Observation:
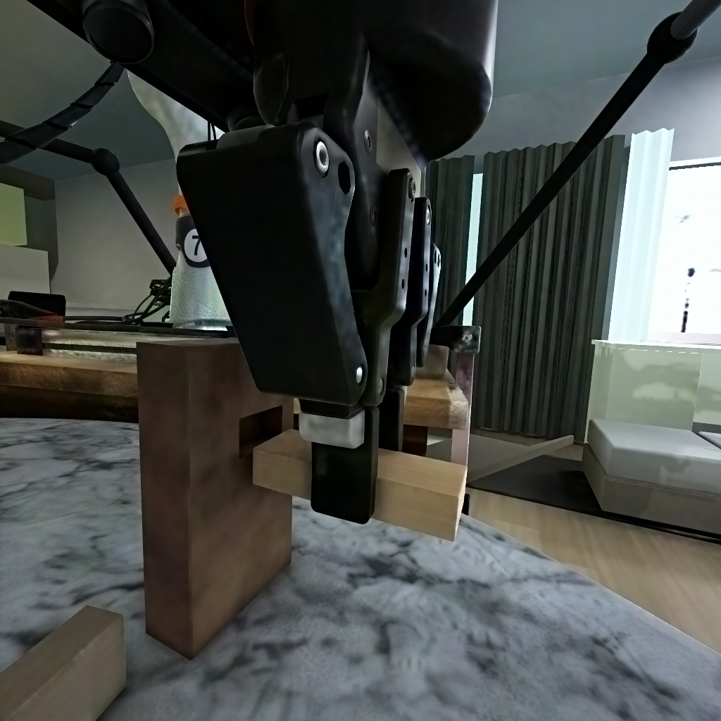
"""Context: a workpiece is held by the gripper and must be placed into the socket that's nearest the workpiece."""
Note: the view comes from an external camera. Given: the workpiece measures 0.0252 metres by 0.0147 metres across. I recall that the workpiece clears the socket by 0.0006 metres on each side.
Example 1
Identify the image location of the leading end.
(272, 454)
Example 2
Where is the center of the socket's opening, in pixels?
(262, 429)
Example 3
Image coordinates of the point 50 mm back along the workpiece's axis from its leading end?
(388, 482)
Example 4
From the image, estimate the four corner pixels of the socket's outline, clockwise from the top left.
(239, 418), (282, 404), (281, 439), (239, 458)
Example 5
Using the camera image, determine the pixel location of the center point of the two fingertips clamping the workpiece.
(358, 492)
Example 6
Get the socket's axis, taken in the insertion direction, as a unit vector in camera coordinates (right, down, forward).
[-0.90, -0.08, 0.42]
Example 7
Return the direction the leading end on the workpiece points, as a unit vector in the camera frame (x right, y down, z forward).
[-0.92, -0.11, 0.37]
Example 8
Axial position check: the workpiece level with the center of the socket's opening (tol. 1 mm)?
No
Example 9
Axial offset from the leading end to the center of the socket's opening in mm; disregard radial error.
5.5 mm
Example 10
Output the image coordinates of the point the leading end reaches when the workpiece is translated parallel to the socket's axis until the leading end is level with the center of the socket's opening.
(261, 451)
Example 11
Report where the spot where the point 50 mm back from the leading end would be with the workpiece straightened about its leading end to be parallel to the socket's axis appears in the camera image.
(386, 481)
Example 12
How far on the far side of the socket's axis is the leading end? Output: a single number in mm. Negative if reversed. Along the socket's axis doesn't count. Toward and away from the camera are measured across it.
3.5
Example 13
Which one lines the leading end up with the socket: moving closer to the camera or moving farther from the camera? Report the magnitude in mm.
Closer, 3.5 mm
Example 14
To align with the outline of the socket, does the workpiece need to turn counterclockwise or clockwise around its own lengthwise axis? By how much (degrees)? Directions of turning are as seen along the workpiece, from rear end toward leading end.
Clockwise, 1.4 degrees
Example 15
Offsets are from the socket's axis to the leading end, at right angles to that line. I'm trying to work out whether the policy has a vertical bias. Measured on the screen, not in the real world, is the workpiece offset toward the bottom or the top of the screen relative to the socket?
Bottom
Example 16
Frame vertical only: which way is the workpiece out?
Toward the bottom
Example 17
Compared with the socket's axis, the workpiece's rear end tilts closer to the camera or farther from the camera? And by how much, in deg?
Farther, 3.7 degrees
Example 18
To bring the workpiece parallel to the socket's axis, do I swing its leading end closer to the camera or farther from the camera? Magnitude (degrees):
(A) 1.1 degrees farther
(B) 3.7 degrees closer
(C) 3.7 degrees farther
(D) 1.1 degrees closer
C
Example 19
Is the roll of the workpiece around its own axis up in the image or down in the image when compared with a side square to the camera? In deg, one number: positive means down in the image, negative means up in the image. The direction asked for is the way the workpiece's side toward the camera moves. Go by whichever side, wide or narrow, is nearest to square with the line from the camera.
27.9
